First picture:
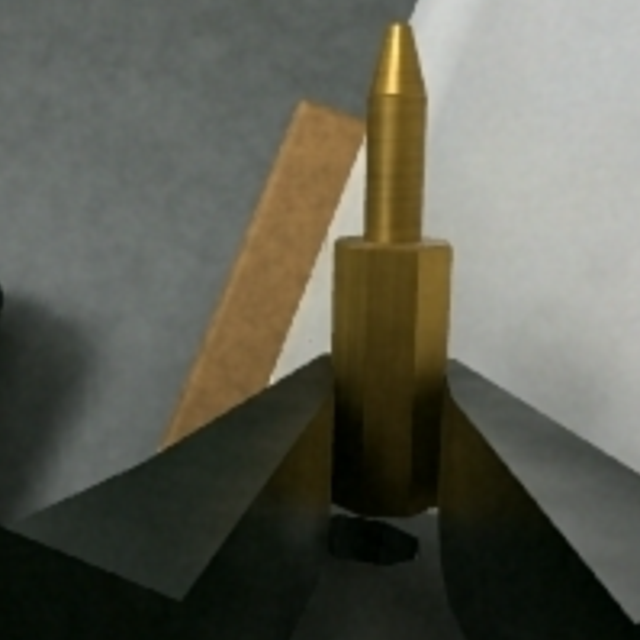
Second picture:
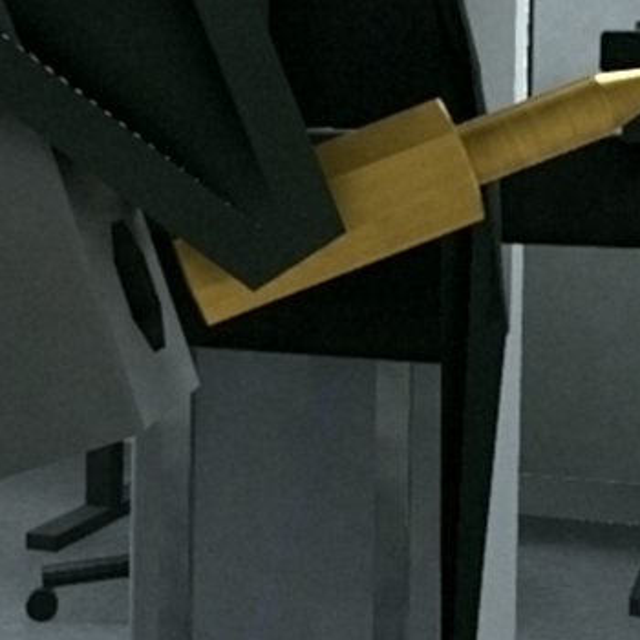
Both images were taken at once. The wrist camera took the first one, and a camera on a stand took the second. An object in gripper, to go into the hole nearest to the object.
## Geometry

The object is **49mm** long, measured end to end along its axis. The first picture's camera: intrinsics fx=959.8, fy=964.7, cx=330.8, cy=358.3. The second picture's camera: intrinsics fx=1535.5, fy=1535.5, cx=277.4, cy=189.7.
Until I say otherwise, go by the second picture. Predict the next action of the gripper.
Swing the object's back end 2° down in the image and 8° toward the camera, pivoting on its leading end. Move the object 2 mm away from the camera. Then guide it straight in.
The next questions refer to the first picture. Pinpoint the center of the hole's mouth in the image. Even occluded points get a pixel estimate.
(361, 538)
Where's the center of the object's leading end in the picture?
(384, 497)
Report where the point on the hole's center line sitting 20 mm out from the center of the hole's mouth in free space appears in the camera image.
(391, 363)
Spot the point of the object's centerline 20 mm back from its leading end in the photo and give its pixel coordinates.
(390, 317)
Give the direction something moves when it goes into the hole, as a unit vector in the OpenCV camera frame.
[-0.15, 0.97, 0.19]
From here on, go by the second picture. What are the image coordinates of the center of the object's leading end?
(184, 265)
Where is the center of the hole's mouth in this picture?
(138, 285)
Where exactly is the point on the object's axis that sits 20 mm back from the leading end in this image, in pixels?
(381, 189)
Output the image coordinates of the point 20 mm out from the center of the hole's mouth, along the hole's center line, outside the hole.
(334, 218)
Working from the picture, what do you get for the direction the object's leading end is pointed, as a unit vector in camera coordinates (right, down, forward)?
[-0.93, 0.36, 0.00]
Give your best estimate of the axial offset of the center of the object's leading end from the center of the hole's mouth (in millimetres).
5 mm
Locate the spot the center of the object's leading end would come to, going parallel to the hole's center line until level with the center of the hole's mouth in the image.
(133, 282)
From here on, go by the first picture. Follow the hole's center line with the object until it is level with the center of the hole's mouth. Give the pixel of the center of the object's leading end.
(376, 542)
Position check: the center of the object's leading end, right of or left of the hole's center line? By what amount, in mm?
right, 2 mm
